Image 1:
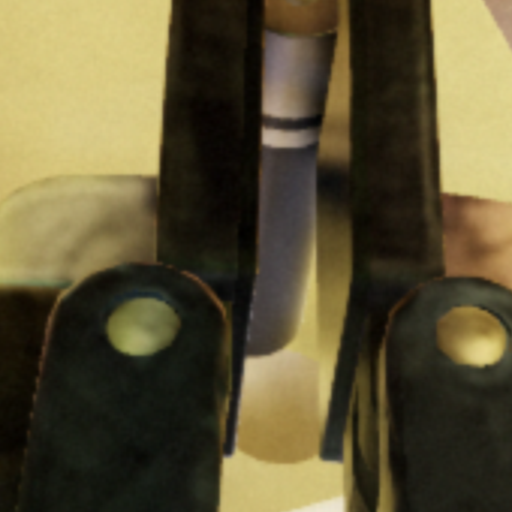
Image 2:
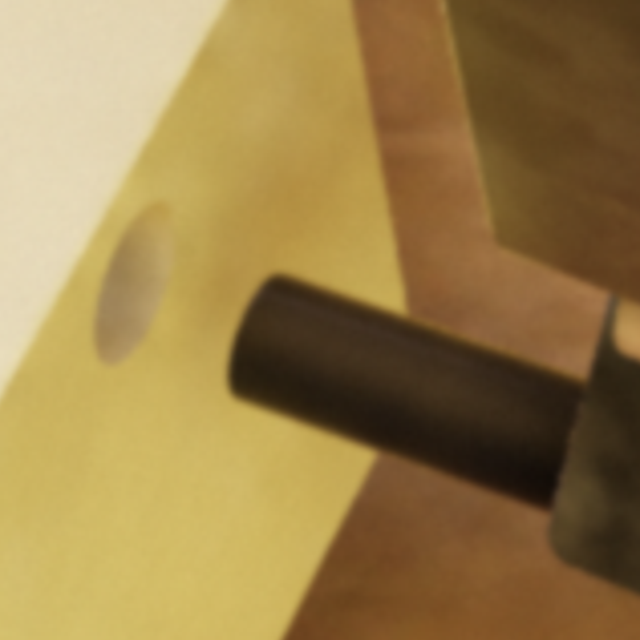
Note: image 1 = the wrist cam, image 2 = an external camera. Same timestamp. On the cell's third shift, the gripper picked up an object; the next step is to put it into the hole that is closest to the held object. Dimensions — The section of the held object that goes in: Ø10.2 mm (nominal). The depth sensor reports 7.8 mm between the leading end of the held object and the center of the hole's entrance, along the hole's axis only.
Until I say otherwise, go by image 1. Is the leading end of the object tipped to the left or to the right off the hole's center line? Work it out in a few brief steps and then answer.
Leading end at x=247, y=316
30 mm back along its center line: x=281, y=101
If it were straight, that would be at x=289, y=111
The difference has a component of 9.5 px to the left
At about 11.95 px/mm, that's 9.5 / 11.95 = 0.8 mm
Its tail end leans asin(0.8 / 30) = 2° that way, so its leading end points to the right
=> Right

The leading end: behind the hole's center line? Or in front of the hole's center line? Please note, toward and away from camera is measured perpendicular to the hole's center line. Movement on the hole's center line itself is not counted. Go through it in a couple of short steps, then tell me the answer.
Image 1: leading end at x=247, y=316, hole at x=279, y=405
Image 2: leading end at x=253, y=334, hole at x=135, y=284
Let g be the gap along the axis, d the offset away from image 1's camera, and s the offset to the right in image 1
s ≈ -4.6 mm
In image 1 it looks 7.3 mm out along the axis: 0.55 g + 0.84 d + 0.02 s = 7.3
In image 2 it looks 9.4 mm out along the axis: 0.93 g + 0.19 d - 0.3 s = 9.4
Solving: g = 7.9 mm, d = 3.6 mm
=> Behind

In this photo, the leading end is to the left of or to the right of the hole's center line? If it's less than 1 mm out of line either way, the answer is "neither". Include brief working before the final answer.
Leading end at x=247, y=316, hole at x=279, y=405
Gap along the axis ≈ 7.8 mm
Pushed straight in, it lands at x=238, y=363
Its miss has a component of 49.0 px to the left
Scale that way ≈ 10.56 px/mm
Offset = 49.0 / 10.56 = 4.6 mm
=> Left

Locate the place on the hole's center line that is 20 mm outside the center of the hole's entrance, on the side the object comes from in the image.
x=307, y=281

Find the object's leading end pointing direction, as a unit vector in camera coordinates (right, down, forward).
[-0.15, 0.70, 0.70]

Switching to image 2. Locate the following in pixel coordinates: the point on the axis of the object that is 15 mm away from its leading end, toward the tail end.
x=440, y=400

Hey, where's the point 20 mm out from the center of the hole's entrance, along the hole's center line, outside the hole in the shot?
x=384, y=369

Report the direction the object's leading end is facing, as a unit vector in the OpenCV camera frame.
[-0.90, -0.33, 0.29]

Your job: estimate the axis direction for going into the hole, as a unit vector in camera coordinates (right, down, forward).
[-0.89, -0.31, 0.33]

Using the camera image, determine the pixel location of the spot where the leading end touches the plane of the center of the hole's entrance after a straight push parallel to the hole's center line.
x=159, y=302
